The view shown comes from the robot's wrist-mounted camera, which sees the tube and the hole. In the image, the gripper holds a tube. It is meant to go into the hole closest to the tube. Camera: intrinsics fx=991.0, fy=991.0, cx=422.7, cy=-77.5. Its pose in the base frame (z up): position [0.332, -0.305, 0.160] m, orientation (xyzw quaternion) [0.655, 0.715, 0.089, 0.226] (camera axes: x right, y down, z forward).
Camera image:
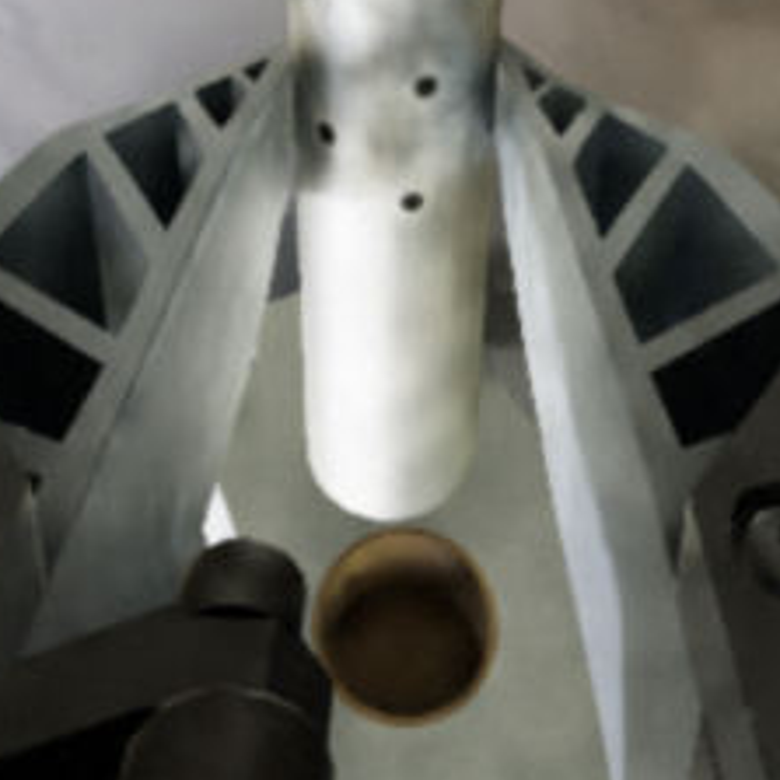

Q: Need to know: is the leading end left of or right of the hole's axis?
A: left

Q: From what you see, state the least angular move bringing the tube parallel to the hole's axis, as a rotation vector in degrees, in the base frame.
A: [0, 1, -2]

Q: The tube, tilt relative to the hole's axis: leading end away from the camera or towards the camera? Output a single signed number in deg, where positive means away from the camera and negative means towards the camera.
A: -1.7

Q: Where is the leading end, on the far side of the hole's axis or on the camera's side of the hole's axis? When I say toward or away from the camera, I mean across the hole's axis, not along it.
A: far side

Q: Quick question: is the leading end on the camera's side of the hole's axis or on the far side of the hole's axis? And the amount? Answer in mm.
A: far side, 3.2 mm

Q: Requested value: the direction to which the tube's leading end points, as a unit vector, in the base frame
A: [1.00, 0.03, 0.03]

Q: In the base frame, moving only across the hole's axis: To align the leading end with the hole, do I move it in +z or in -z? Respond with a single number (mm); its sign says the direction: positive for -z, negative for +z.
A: -2.6

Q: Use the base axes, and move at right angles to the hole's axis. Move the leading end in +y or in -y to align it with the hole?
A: +y

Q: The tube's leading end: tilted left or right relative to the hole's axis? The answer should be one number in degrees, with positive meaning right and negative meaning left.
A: 1.2
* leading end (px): (392, 441)
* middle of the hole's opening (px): (405, 618)
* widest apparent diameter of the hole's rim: 183 px
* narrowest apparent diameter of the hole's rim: 169 px
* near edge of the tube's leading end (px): (387, 521)
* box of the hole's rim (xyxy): [320, 534, 490, 716]
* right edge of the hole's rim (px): (490, 622)
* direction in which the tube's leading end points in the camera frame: [-0.02, 0.91, 0.41]
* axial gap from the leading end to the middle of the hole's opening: 35.2 mm
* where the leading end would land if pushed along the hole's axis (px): (386, 595)
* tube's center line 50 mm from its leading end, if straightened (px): (403, 150)
